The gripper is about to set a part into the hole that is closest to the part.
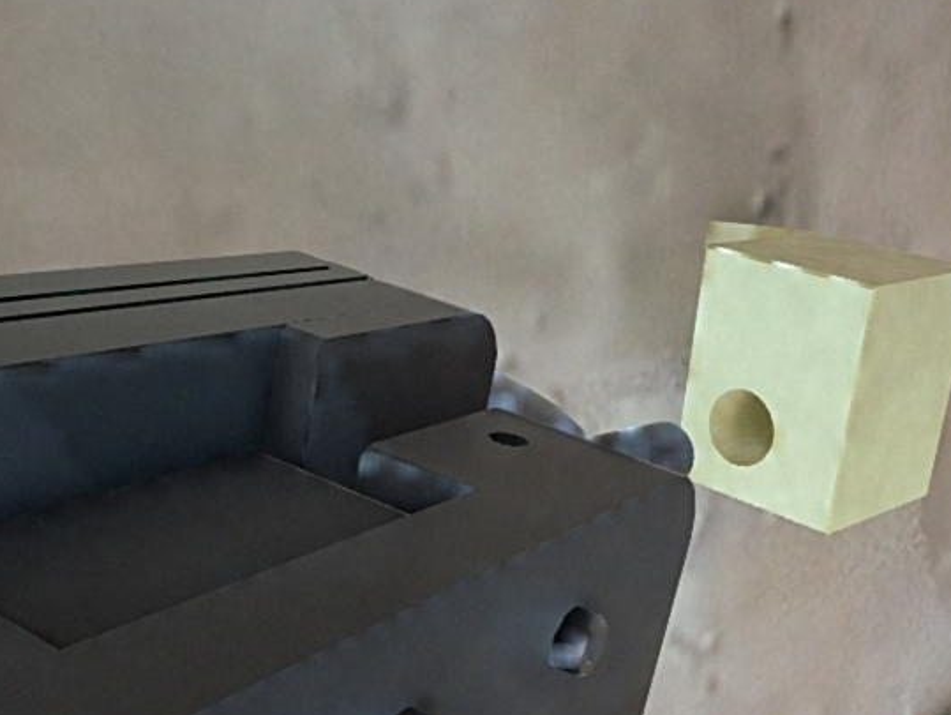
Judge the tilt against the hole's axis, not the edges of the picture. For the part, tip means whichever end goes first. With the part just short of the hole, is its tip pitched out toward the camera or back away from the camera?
Back away from the camera

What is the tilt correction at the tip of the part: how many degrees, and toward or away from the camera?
9° toward the camera

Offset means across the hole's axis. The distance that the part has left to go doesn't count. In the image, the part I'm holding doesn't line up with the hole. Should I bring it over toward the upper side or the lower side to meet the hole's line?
upper
